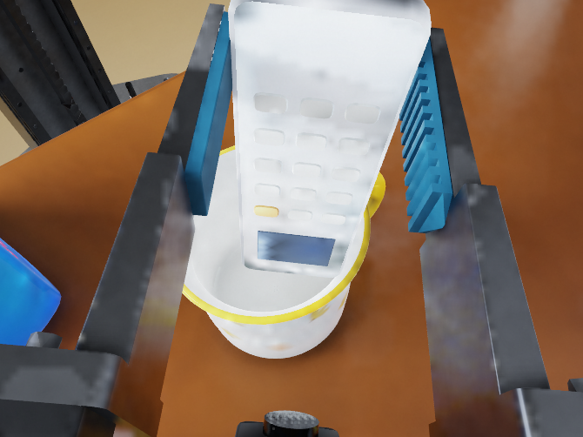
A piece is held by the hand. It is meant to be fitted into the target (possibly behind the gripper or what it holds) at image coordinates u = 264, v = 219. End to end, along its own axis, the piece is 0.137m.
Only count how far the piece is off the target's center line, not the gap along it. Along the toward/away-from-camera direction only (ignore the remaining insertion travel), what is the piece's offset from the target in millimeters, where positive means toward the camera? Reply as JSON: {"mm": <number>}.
{"mm": 26.6}
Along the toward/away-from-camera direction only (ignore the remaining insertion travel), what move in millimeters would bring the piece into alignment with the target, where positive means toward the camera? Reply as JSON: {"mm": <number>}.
{"mm": -26.6}
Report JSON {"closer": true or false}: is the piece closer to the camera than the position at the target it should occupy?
{"closer": true}
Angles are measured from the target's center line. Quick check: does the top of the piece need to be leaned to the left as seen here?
Yes.
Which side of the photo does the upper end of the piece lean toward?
The right.
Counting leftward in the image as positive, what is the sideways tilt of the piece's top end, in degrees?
-6.3°
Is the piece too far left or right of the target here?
right
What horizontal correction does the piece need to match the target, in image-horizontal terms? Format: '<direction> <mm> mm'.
left 9.4 mm
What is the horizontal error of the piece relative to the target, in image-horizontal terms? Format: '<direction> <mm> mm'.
right 9.4 mm
